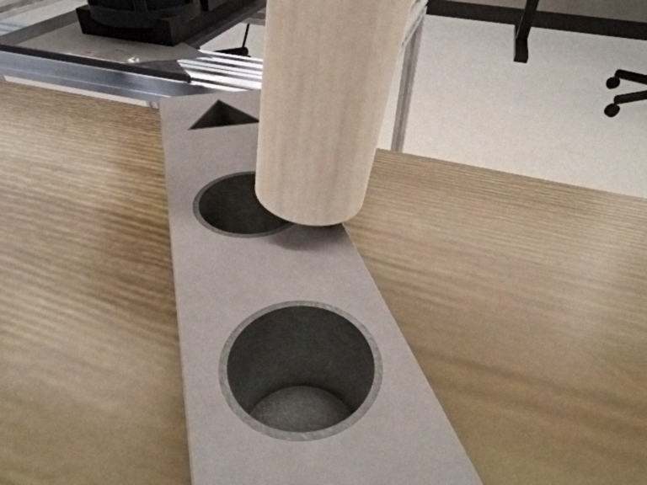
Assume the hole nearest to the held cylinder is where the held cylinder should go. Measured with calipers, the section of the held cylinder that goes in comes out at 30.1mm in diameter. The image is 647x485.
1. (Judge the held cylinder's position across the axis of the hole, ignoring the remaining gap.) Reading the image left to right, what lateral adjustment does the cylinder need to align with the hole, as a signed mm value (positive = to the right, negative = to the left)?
-16.8 mm
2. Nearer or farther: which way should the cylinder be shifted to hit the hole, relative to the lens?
Farther
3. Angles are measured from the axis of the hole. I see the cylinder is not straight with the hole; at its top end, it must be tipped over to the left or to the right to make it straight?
It must be tipped to the left.
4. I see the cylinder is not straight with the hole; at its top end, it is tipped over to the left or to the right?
It is tipped to the right.
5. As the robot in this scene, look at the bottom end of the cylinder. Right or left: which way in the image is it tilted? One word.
left
